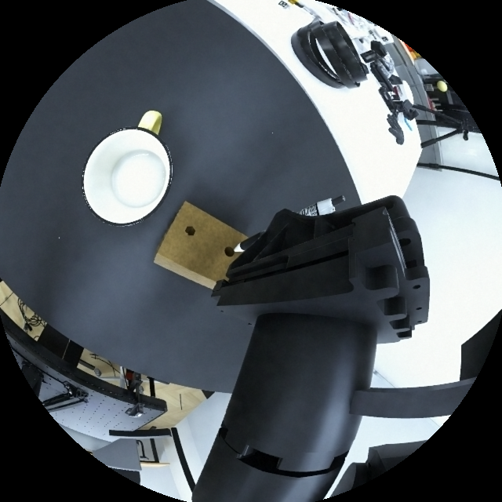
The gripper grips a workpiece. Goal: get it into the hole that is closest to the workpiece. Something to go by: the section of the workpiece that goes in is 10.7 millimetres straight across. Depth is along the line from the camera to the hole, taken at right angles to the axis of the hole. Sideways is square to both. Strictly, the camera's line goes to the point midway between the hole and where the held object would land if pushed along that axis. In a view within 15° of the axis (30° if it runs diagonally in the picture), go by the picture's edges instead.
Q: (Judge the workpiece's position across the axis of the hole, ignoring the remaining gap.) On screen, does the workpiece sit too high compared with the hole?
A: No
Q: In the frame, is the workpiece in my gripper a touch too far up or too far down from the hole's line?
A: down
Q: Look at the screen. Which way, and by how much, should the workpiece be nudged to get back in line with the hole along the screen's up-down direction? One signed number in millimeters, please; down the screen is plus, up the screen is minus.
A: -2 mm
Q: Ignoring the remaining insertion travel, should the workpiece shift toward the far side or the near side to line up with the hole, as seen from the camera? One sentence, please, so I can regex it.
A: It should shift toward the near side.
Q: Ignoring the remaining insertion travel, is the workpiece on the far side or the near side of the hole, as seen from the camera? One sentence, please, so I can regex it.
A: It is on the far side.
